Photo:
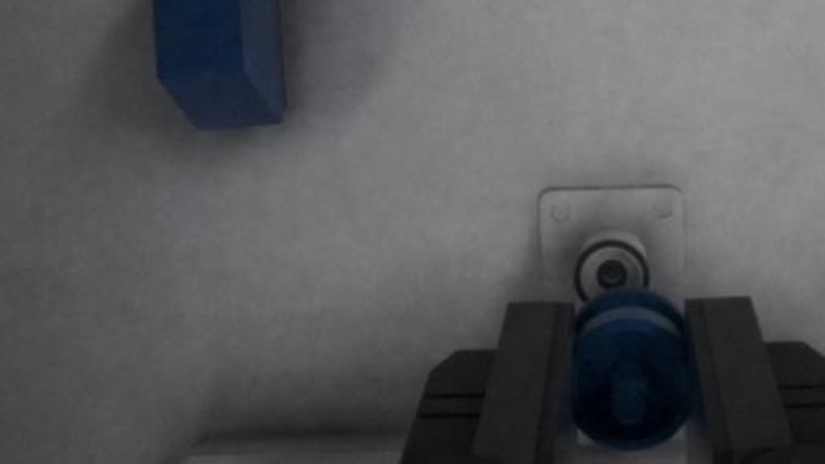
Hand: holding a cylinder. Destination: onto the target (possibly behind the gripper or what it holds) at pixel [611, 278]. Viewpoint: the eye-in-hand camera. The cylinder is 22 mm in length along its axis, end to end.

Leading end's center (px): (628, 349)
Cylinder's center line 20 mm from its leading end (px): (629, 399)
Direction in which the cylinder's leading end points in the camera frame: [-0.03, -0.01, 1.00]
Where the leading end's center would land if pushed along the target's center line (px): (628, 347)
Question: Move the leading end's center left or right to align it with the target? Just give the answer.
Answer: Left
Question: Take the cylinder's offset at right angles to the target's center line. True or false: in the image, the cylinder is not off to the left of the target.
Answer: True
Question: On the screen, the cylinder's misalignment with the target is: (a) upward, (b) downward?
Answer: (b) downward
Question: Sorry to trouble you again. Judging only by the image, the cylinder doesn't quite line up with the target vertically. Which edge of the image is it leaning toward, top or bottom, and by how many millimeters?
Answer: Bottom, 7.6 mm
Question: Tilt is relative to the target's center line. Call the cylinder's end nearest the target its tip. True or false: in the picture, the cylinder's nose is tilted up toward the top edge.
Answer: True
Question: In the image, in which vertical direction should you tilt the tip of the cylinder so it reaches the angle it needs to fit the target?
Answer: Down
